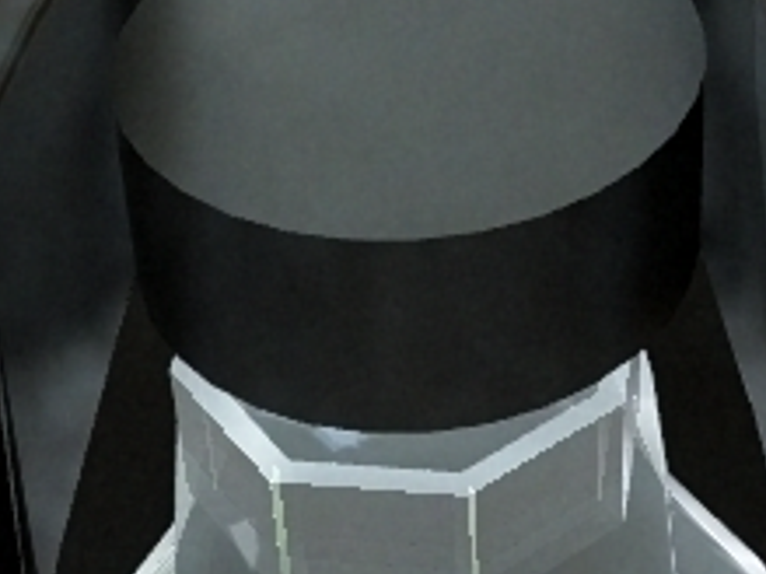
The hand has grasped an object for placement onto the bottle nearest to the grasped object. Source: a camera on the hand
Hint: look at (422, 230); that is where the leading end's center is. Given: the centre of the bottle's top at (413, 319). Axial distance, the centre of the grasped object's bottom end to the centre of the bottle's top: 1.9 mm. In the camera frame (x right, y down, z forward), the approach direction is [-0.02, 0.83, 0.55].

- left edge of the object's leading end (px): (137, 253)
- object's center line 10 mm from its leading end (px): (413, 78)
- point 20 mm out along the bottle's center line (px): (392, 4)
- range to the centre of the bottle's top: 11.6 cm
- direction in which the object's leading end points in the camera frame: [-0.02, 0.84, 0.54]
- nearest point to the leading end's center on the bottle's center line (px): (411, 293)
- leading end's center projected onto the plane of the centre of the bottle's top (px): (423, 257)

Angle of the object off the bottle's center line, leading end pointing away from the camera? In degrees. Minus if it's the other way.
-1.0

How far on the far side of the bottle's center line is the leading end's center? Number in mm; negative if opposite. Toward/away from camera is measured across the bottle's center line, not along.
5

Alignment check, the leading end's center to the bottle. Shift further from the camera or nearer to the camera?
nearer
